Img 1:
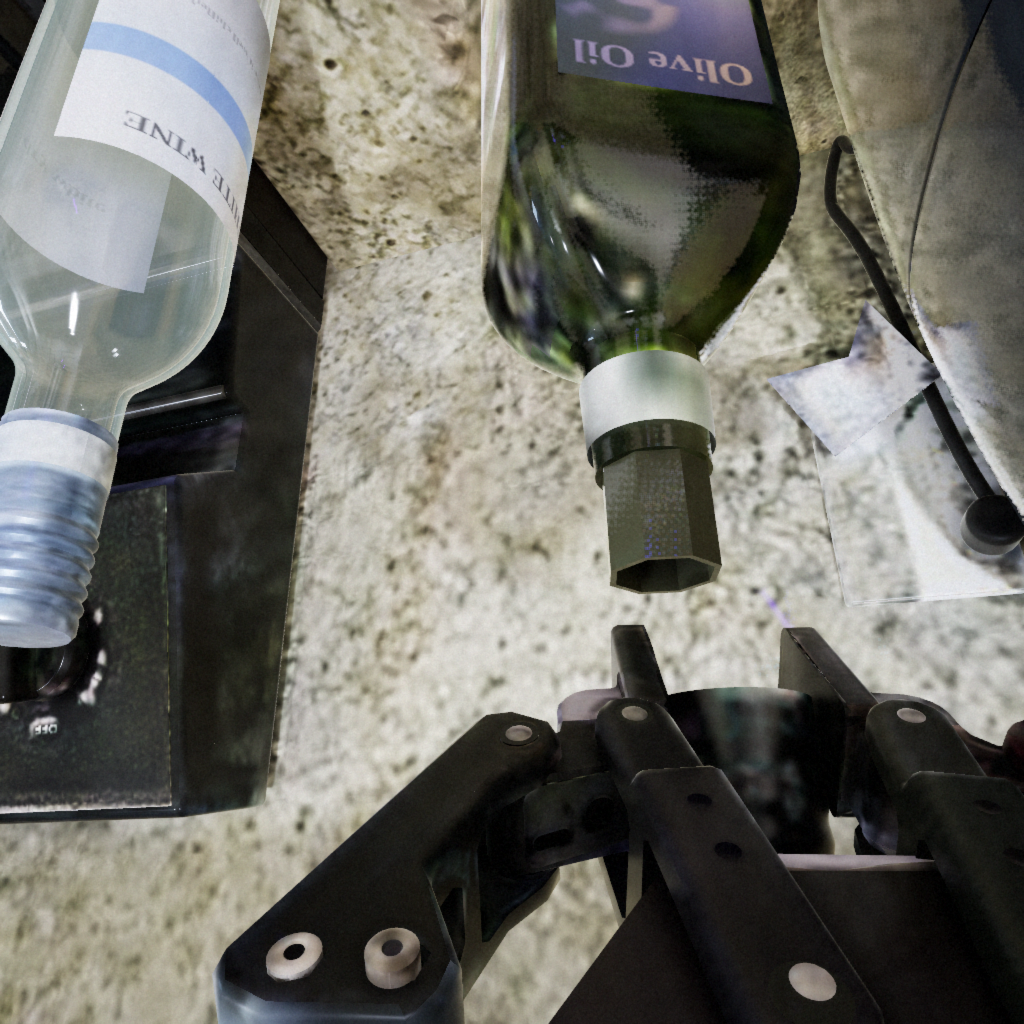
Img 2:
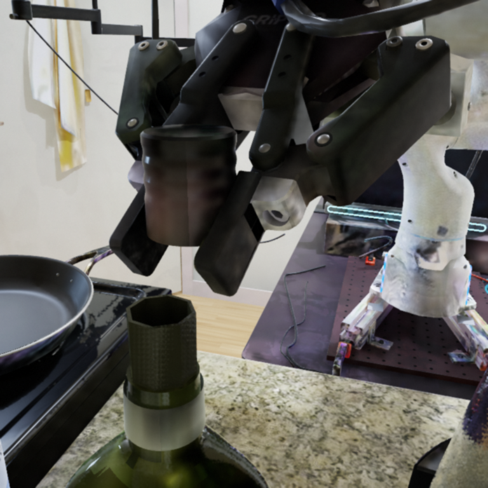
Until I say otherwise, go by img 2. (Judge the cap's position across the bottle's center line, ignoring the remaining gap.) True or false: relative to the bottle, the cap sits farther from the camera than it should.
True
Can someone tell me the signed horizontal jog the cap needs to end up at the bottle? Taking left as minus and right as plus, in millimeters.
-11.8 mm
